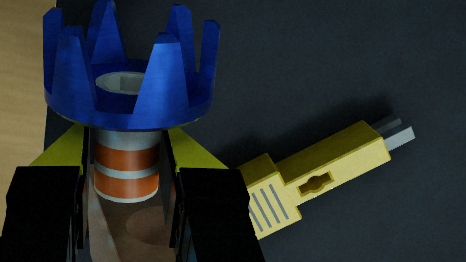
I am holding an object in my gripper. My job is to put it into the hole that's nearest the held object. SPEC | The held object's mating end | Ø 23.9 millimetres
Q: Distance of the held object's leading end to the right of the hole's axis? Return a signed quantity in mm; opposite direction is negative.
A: -14

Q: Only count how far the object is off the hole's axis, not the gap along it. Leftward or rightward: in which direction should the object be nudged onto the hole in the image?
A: Rightward

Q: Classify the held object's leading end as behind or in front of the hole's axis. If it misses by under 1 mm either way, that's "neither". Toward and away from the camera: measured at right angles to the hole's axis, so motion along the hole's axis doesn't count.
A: behind

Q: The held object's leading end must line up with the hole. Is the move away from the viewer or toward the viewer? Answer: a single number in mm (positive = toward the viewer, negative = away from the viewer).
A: 2

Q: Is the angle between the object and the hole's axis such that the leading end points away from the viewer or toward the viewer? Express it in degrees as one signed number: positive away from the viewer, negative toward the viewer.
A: 1
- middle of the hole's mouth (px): [162, 224]
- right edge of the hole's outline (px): [199, 224]
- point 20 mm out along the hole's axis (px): [163, 178]
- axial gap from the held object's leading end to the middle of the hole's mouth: 16 mm
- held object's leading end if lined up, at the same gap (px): [162, 188]
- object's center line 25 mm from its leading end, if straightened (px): [124, 124]
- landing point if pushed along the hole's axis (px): [127, 222]
